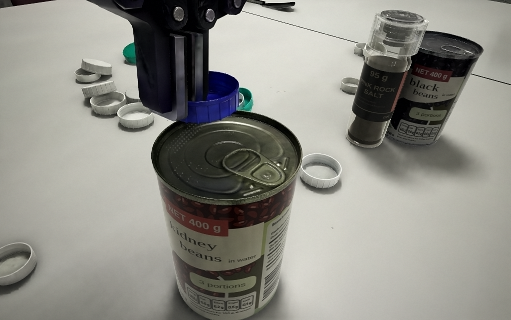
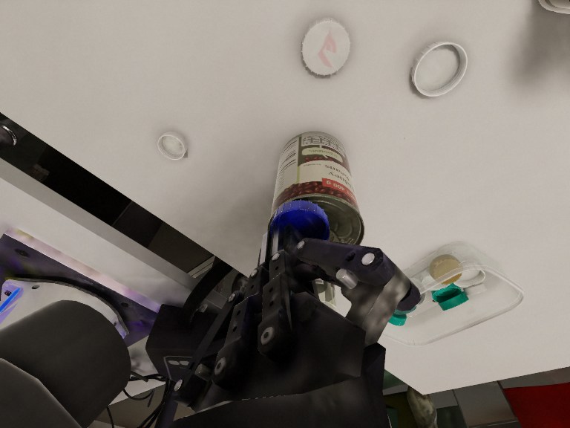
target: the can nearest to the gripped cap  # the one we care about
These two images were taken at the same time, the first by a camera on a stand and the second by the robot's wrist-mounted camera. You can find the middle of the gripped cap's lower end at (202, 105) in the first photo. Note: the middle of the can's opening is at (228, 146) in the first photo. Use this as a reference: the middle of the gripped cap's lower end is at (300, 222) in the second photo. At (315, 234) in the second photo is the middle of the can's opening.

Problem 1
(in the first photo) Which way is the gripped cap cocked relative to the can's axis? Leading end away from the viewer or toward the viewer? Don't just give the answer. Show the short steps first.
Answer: If it were straight, the gripped cap would be seen about 61° from end-on
It's seen about 64° from end-on
Its rear end leans 64 - 61 = 3° away from the viewer, so its leading end points toward the viewer
=> Toward
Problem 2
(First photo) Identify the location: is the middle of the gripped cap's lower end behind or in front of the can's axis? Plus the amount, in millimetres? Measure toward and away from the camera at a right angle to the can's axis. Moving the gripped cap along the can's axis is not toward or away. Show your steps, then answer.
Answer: The first photo: leading end at (202, 105), can at (228, 146)
The second photo: leading end at (300, 222), can at (315, 234)
Let g be the gap along the axis, d the offset away from the first photo's camera, and s the offset to the right in the first photo
s ≈ -12.7 mm
In the first photo it looks 21.5 mm out along the axis: 0.8 g + 0.59 d + 0.03 s = 21.5
In the second photo it looks -8.9 mm out along the axis: 0.7 g - 0.71 d + 0.08 s = -8.9
Solving: g = 11.1 mm, d = 22.0 mm
=> 22.0 mm behind
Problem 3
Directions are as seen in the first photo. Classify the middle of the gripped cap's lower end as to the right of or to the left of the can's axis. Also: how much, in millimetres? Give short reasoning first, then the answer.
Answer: Leading end at (202, 105), can at (228, 146)
Gap along the axis ≈ 11.1 mm
Pushed straight in, it lands at (203, 123)
Its miss has a component of 24.3 px to the left
Scale that way ≈ 1.91 px/mm
Offset = 24.3 / 1.91 = 12.7 mm
=> 12.7 mm left
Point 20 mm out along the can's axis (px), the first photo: (228, 111)
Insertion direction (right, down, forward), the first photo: [-0.05, 0.78, 0.62]
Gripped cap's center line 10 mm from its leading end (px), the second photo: (299, 231)
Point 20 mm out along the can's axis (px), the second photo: (315, 253)
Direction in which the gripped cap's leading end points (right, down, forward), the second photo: [0.10, -0.60, 0.79]
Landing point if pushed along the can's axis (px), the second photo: (300, 212)
